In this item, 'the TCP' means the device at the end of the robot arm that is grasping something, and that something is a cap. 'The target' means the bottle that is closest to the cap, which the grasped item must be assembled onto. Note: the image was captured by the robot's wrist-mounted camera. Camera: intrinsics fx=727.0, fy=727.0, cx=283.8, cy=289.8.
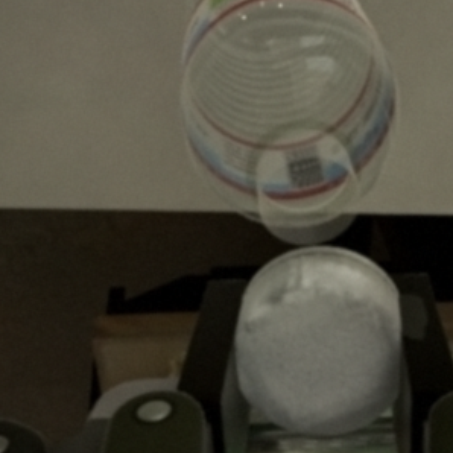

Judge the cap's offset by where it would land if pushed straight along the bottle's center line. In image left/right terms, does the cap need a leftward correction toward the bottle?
No

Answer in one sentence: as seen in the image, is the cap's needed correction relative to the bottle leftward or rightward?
Its needed correction is rightward.

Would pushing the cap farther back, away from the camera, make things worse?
No

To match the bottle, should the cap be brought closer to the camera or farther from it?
Farther

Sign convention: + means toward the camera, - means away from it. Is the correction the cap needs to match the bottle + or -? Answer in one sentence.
The correction is -.

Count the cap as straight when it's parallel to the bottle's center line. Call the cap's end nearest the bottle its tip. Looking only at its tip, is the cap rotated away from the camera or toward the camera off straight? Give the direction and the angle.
Away from the camera, 14°

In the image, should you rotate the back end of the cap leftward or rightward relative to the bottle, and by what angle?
Rightward, 7°

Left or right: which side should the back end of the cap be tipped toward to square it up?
Right

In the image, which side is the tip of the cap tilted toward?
Right
